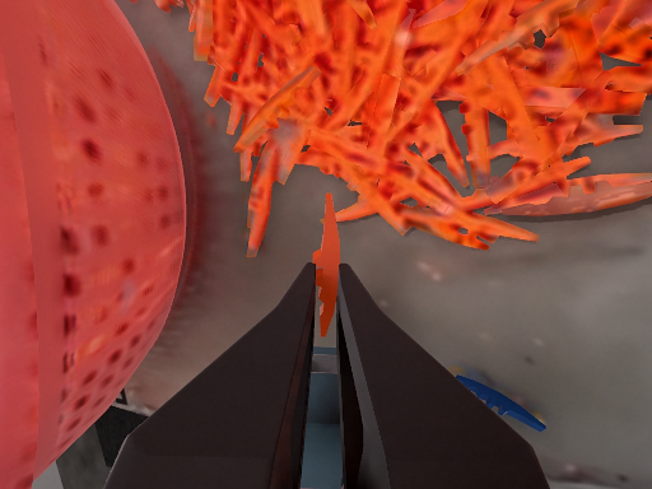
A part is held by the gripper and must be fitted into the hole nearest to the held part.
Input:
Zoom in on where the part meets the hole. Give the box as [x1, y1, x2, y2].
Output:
[230, 240, 390, 400]
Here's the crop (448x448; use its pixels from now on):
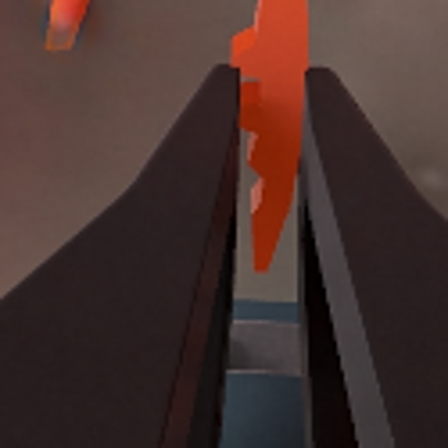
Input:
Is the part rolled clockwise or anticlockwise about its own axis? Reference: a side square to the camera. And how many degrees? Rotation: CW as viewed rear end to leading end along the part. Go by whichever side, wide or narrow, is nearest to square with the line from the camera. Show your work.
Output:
Across its leading end, its midline runs from (252, 258) to (269, 258)
Square to the camera, that would run from (252, 257) to (269, 258)
So it's rolled about 2° anticlockwise
So: 2° anticlockwise
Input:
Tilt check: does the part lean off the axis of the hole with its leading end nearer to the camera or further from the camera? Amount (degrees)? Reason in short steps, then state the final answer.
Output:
Leading end at (261, 258)
30 mm back along its center line: (275, 36)
If it were straight, that would be at (272, 57)
The difference has a component of 24.8 px further from the camera
At about 5.23 px/mm, that's 24.8 / 5.23 = 4.7 mm
Its rear end leans asin(4.7 / 30) = 9° that way, so its leading end points nearer to the camera
So: 9° nearer
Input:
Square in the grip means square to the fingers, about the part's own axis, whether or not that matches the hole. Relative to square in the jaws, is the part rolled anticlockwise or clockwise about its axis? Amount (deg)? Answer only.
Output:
1° anticlockwise
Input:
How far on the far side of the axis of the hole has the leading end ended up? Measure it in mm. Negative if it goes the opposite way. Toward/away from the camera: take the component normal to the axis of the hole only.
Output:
-2.0
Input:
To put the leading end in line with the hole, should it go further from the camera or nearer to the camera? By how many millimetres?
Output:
2.0 mm further
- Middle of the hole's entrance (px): (258, 346)
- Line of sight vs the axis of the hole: 39°
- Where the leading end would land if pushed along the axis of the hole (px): (255, 358)
